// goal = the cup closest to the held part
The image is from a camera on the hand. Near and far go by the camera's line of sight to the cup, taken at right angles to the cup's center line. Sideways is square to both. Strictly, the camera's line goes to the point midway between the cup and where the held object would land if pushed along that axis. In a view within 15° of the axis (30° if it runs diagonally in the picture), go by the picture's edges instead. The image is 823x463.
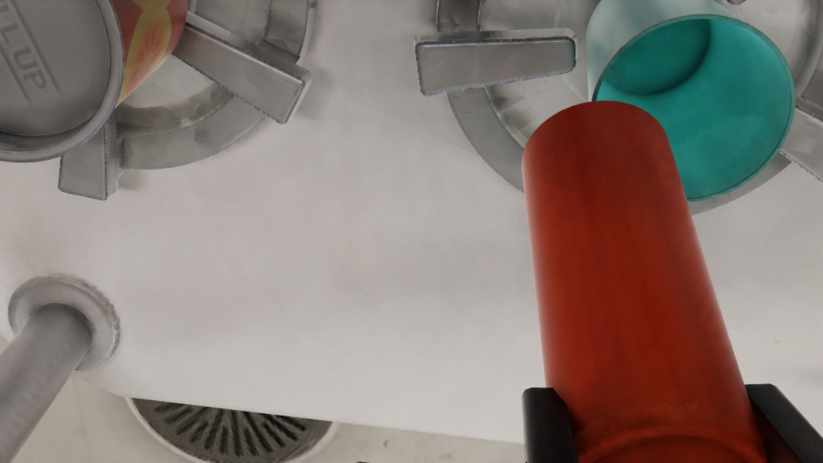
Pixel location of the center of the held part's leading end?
(594, 159)
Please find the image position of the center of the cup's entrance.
(690, 113)
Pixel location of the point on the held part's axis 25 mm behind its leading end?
(610, 233)
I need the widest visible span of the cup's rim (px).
201 px
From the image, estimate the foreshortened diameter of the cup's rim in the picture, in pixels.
172 px
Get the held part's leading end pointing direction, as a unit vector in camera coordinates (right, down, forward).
[0.01, -0.70, 0.72]
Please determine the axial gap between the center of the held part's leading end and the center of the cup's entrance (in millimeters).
9 mm
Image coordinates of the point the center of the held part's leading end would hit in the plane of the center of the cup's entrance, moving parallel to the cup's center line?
(591, 144)
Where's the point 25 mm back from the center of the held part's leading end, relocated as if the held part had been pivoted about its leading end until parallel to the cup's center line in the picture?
(606, 206)
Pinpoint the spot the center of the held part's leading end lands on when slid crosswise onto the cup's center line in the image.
(698, 127)
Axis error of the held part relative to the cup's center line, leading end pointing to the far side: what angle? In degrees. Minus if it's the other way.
-16
